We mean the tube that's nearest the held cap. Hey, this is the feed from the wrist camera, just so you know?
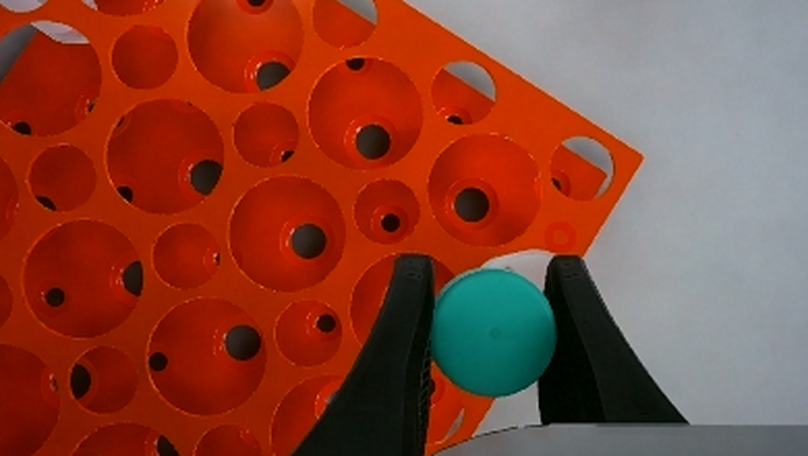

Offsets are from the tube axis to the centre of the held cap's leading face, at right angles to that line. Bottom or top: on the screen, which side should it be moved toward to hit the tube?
top
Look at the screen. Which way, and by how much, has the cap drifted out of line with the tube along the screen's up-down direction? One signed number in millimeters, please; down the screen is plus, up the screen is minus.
+5.7 mm
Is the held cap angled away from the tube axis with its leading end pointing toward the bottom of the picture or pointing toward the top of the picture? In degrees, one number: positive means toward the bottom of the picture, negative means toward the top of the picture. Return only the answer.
0
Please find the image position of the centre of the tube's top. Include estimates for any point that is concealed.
(535, 294)
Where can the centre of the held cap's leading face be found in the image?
(489, 330)
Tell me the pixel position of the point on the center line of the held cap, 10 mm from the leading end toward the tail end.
(493, 333)
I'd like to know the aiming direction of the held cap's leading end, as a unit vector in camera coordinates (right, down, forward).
[-0.04, 0.06, 1.00]
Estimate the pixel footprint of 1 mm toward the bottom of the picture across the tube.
5.3
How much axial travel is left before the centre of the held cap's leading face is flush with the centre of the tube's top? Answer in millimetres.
Can't tell exactly when looking along the axis: probably 4 to 23 mm. A side view would help.
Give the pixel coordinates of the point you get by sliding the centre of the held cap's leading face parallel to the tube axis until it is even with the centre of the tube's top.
(481, 324)
